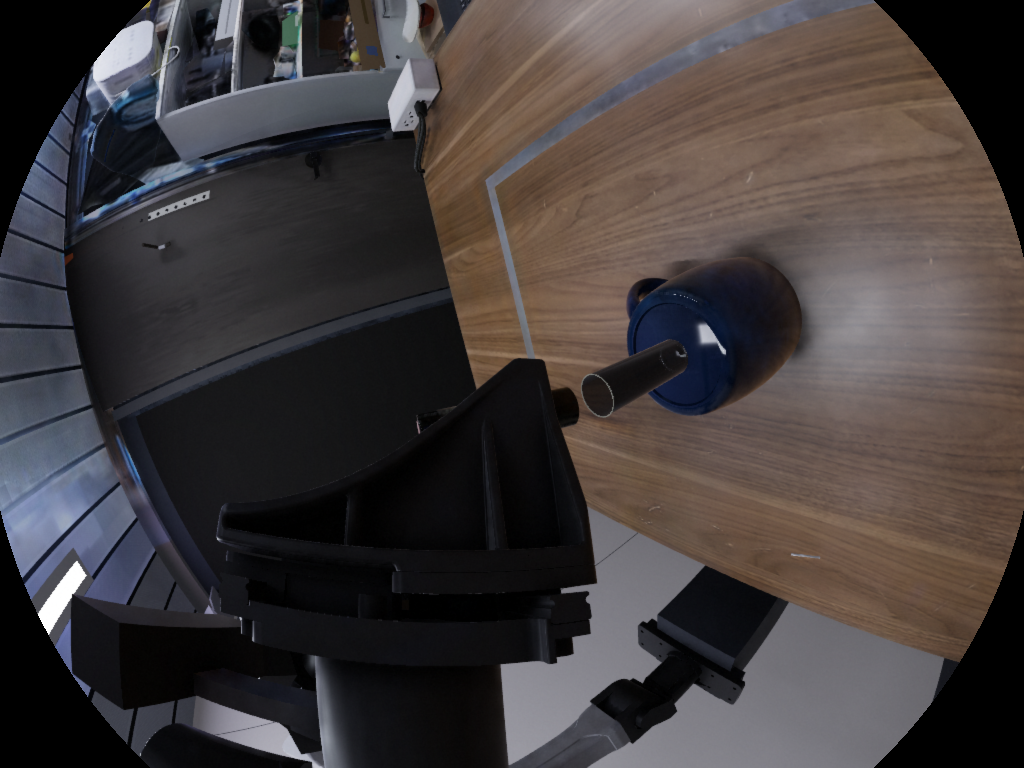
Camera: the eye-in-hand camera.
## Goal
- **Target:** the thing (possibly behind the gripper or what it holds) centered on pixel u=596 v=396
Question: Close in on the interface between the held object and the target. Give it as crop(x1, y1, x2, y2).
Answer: crop(550, 350, 650, 450)
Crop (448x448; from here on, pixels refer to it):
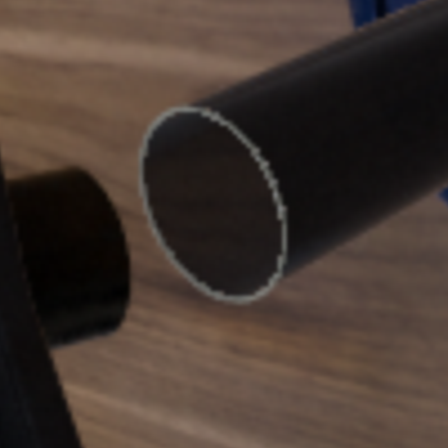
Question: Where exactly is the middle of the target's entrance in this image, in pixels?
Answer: [209, 206]
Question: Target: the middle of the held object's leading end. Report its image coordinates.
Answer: [89, 250]
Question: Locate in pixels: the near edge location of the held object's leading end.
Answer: [126, 229]
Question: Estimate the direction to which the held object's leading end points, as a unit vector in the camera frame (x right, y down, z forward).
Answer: [0.93, -0.18, 0.31]
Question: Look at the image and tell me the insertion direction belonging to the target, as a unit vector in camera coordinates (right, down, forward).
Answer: [0.83, -0.33, 0.45]
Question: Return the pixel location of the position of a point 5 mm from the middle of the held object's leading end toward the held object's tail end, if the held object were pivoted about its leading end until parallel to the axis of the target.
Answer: [48, 270]
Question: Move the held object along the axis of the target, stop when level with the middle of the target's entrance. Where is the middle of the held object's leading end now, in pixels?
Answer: [165, 213]
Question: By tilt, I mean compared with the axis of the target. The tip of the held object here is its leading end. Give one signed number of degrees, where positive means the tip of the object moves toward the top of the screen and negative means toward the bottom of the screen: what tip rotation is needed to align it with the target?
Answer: 11
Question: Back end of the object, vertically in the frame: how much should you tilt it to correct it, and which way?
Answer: 11°, down
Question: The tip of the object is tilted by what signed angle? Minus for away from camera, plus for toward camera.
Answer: +7°
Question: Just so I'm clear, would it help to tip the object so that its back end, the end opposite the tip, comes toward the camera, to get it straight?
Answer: Yes
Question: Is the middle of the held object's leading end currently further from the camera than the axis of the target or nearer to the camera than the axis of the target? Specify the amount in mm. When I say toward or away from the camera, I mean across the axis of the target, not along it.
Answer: further, 6 mm
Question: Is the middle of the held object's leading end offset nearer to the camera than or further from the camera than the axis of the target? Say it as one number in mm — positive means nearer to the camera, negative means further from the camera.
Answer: -6
